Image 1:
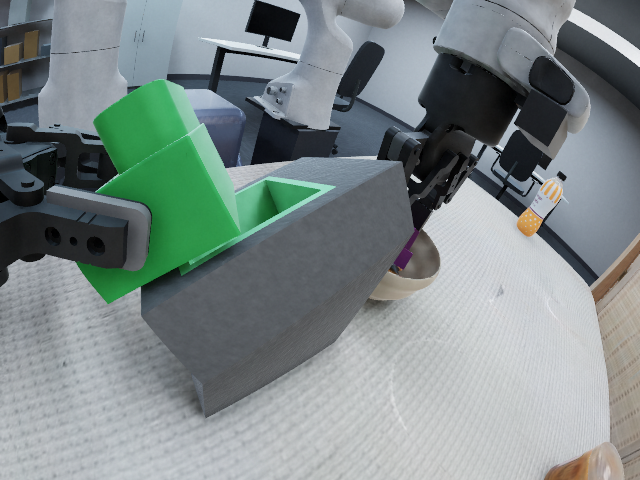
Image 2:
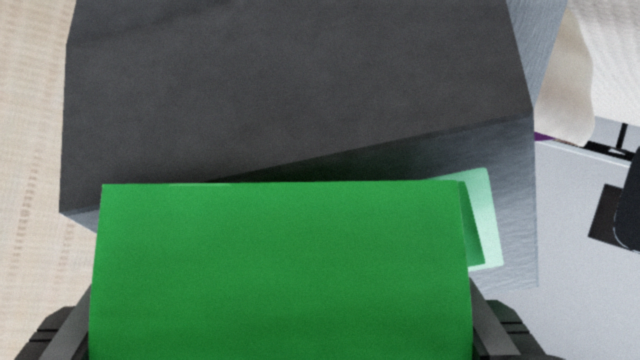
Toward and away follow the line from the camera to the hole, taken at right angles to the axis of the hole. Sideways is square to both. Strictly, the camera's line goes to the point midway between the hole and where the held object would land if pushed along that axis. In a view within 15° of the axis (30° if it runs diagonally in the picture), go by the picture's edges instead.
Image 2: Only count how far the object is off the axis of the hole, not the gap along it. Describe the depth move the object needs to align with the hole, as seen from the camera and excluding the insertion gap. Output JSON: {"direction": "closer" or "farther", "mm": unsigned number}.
{"direction": "farther", "mm": 29.1}

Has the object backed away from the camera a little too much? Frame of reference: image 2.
No

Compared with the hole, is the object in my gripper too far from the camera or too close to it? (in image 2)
It's too close to the camera.

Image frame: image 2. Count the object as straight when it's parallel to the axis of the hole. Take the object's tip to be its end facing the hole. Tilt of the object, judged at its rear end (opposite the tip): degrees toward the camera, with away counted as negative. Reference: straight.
3°

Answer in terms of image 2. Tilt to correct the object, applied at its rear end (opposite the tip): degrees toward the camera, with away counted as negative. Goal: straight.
-3°

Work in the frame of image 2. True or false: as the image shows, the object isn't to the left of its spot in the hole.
False

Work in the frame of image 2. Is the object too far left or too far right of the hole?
left

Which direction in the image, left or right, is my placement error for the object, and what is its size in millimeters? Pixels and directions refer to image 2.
Left, 15.1 mm

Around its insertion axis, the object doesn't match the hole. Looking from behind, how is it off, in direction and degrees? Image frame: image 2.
Clockwise by 18°

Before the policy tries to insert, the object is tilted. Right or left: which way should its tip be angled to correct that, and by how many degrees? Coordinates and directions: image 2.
Left, 4 degrees
